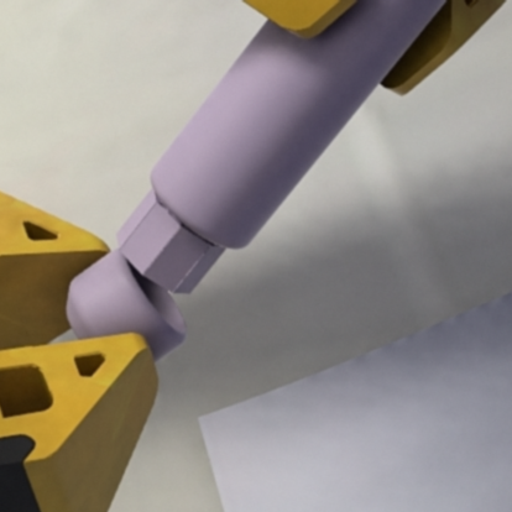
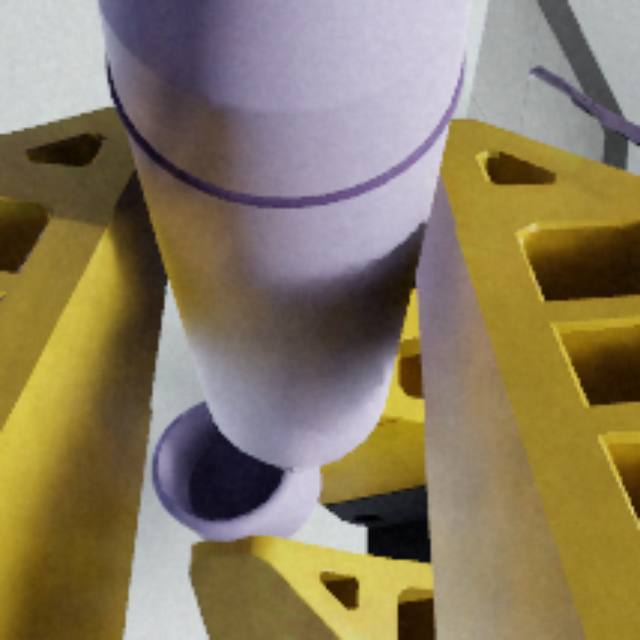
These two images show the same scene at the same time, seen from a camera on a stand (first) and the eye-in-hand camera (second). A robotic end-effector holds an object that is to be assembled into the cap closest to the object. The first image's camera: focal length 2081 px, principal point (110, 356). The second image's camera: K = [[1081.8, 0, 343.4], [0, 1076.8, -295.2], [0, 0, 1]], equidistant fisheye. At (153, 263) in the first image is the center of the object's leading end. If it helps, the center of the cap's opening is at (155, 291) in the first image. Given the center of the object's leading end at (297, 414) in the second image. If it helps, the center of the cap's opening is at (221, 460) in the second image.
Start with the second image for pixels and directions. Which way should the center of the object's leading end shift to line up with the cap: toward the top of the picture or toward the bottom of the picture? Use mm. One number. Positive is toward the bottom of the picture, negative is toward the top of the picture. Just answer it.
4
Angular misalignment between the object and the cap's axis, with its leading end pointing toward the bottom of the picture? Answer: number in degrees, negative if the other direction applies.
-7
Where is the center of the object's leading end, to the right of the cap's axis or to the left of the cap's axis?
Right
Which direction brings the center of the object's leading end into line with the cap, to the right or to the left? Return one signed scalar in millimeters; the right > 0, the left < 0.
-12
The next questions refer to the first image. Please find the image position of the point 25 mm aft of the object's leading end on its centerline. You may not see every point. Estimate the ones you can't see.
(237, 156)
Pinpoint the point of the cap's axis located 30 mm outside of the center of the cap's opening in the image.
(288, 198)
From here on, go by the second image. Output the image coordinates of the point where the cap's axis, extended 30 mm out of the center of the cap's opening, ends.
(134, 377)
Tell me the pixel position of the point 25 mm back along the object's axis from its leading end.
(295, 361)
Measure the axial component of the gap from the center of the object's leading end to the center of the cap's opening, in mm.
5 mm
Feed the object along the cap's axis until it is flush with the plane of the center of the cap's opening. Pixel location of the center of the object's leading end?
(307, 427)
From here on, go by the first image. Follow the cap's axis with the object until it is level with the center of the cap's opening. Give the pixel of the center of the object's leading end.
(130, 280)
